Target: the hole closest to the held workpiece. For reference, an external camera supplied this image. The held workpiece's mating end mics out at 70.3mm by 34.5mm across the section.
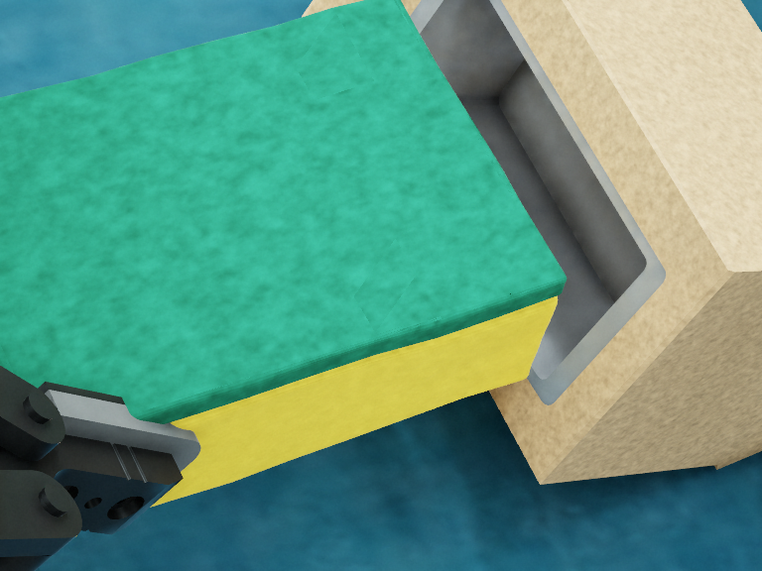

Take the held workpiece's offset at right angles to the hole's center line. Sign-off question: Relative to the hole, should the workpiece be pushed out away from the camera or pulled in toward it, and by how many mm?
In toward the camera, 0.8 mm
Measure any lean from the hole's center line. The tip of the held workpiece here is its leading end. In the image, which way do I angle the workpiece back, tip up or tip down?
Tip down
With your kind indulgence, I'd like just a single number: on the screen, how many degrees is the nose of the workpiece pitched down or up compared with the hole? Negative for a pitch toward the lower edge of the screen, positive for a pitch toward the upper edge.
+15°
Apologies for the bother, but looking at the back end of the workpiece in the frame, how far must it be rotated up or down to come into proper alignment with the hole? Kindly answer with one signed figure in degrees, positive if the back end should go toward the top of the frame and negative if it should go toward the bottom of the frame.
+15°
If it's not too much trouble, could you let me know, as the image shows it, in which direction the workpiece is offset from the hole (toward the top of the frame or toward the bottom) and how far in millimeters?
Toward the bottom of the frame, 1.4 mm
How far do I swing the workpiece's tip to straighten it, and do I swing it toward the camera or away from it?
17°, away from the camera
